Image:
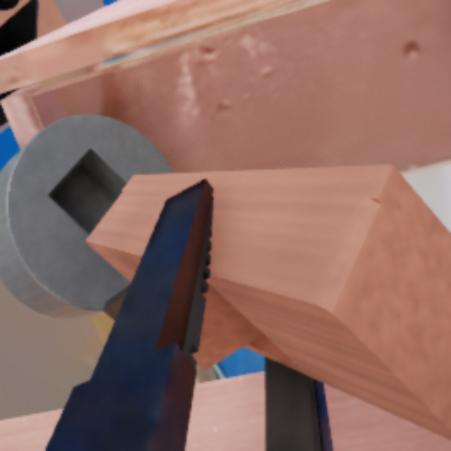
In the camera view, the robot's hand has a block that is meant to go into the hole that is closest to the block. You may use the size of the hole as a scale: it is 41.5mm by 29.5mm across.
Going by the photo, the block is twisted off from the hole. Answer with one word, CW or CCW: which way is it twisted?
CCW
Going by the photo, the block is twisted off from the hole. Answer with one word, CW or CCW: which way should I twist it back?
CW
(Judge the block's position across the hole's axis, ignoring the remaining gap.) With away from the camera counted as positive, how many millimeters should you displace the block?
11 mm
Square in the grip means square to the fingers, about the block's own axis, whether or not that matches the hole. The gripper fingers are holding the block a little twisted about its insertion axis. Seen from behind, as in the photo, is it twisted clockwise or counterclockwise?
Counterclockwise
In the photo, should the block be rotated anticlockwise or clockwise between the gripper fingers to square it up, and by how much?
It should be rotated 10° clockwise between the fingers.
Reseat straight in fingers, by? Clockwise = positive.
+10°
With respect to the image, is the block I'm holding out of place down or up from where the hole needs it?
down
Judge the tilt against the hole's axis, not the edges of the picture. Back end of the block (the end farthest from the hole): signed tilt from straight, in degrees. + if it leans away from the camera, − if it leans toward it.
-12°
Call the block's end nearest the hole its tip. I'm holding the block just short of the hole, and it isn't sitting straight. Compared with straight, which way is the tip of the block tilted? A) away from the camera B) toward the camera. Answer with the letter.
A
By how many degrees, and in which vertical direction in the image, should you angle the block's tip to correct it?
13° down
